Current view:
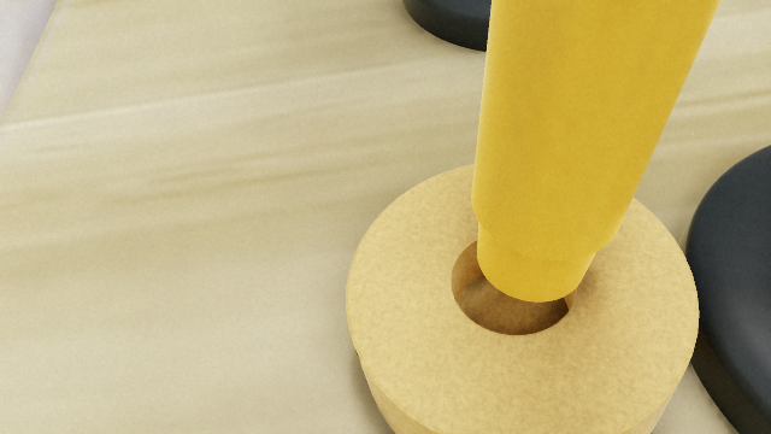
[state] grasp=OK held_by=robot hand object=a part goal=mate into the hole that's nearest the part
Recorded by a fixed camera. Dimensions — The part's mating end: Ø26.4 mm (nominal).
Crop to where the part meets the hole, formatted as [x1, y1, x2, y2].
[260, 0, 690, 430]
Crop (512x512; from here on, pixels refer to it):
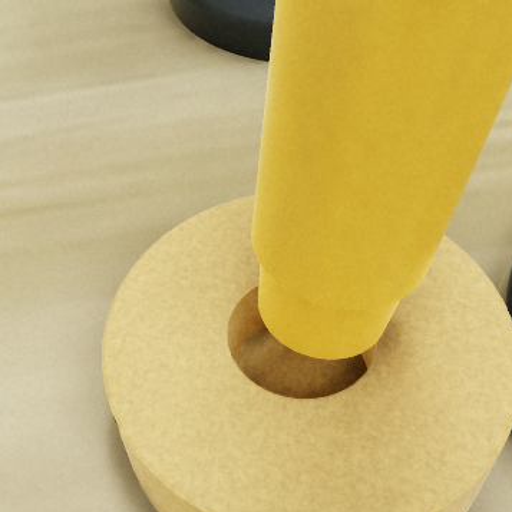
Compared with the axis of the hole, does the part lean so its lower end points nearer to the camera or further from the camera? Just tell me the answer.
Nearer
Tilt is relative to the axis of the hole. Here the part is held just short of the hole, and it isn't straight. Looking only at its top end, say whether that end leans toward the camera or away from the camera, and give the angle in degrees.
Away from the camera, 4°
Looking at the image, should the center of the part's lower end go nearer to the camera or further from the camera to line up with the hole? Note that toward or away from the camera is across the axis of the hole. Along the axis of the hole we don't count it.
Nearer
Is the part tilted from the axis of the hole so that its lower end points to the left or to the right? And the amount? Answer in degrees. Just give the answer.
Left, 7°
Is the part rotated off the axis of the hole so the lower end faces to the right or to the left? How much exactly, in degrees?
Left, 7°
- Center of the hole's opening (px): [300, 333]
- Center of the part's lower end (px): [321, 308]
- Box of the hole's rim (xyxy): [227, 275, 377, 398]
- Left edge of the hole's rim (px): [227, 327]
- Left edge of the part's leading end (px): [257, 299]
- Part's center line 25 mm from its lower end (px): [345, 215]
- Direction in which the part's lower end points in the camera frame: [0.01, 0.67, 0.74]
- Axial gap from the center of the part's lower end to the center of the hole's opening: 4.8 mm
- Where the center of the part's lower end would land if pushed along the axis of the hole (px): [320, 322]
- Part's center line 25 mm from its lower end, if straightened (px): [327, 221]
